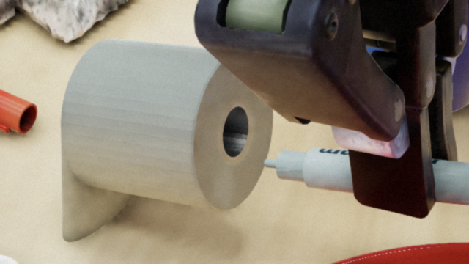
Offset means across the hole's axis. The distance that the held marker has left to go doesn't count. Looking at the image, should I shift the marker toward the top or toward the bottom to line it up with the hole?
Shift it toward the top of the image.
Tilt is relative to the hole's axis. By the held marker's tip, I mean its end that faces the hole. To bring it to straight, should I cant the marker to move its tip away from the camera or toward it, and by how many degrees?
Tip toward the camera, 4°
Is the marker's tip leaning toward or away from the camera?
It's leaning away from the camera.
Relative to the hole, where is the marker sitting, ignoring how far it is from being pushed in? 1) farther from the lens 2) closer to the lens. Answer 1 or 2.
2
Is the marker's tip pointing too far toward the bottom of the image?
Yes
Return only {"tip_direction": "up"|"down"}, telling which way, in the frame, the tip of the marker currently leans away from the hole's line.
{"tip_direction": "down"}
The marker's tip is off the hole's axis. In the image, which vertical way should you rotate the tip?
Up
